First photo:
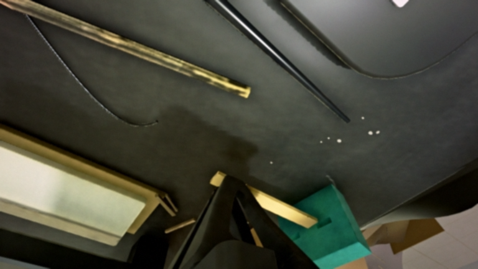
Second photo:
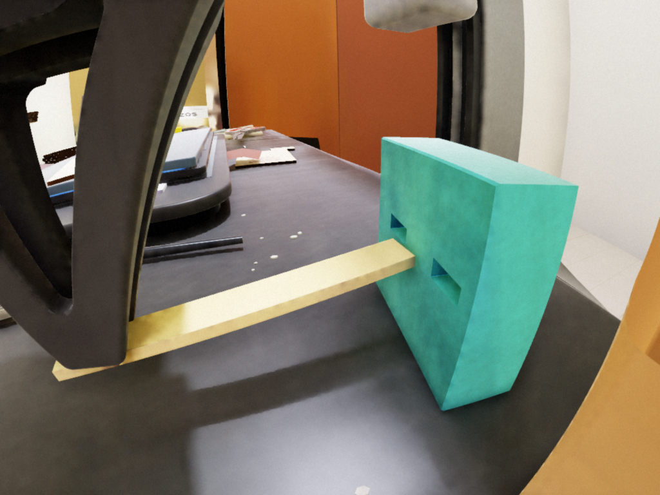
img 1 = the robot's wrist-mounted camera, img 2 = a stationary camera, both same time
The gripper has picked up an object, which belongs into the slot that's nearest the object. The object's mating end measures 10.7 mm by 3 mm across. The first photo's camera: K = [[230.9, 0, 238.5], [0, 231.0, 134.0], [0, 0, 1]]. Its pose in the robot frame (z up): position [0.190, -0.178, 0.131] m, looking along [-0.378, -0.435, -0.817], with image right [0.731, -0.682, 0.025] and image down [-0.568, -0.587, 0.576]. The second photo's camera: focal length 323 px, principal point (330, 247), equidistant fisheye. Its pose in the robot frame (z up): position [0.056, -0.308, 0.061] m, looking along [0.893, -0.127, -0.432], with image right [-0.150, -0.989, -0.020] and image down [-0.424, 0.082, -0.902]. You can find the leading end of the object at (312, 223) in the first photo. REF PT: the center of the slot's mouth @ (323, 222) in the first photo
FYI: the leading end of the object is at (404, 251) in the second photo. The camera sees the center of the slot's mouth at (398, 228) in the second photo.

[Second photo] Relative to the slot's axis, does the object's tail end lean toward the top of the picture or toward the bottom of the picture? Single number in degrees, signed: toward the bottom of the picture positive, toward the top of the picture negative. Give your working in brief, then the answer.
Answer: Leading end at (404, 251)
50 mm back along its center line: (205, 316)
If it were straight, that would be at (203, 268)
The difference has a component of 43.0 px toward the bottom of the picture
At about 4.39 px/mm, that's 43.0 / 4.39 = 9.8 mm
Its tail end leans asin(9.8 / 50) = 11° that way, so its leading end points toward the top of the picture
Answer: +11
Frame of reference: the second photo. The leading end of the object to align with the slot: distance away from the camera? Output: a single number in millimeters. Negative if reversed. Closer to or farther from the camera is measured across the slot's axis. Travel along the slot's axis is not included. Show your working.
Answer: The second photo: leading end at (404, 251), slot at (398, 228)
The first photo: leading end at (312, 223), slot at (323, 222)
Let g be the gap along the axis, d the offset away from the second photo's camera, and s the offset downward in the second photo
s ≈ 6.0 mm
In the second photo it looks -1.3 mm out along the axis: 0.94 g + 0.33 d - 0.01 s = -1.3
In the first photo it looks 5.7 mm across the axis (down is positive): -1.0 d - 0.07 s = 5.7
Solving: g = 0.8 mm, d = -6.1 mm
Answer: +6.1
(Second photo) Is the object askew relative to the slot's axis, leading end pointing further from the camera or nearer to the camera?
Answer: Further
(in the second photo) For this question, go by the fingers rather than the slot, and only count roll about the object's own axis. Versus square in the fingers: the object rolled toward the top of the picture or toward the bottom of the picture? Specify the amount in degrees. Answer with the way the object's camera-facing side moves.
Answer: 5 degrees down
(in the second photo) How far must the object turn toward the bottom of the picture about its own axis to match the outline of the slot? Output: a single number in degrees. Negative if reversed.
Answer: -2
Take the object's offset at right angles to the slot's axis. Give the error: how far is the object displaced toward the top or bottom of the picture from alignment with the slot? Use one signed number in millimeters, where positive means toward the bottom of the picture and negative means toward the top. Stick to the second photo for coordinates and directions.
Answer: +6.0 mm
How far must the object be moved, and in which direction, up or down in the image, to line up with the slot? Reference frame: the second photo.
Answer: 6.0 mm up
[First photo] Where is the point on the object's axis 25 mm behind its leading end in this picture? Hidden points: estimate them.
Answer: (287, 211)
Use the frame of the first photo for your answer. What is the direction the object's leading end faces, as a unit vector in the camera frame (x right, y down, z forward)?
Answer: [0.85, 0.46, 0.24]
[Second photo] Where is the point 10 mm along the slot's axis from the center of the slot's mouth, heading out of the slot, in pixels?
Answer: (362, 231)
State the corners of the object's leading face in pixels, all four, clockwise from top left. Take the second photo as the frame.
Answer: (392, 238), (417, 255), (417, 265), (392, 248)
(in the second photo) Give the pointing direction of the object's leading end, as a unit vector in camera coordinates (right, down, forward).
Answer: [0.91, -0.27, 0.32]
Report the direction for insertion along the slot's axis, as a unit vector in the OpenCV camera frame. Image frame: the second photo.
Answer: [0.99, -0.08, 0.13]
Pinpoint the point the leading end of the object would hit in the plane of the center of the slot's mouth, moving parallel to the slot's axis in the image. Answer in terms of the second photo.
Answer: (407, 251)
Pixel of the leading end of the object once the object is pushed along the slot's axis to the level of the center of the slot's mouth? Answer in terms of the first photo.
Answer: (313, 224)
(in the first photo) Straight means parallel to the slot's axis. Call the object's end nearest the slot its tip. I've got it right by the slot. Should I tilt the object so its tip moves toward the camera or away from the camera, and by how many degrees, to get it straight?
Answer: Tip away from the camera, 13°
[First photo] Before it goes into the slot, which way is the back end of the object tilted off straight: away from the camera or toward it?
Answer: The back end is tilted 13° away from the camera.
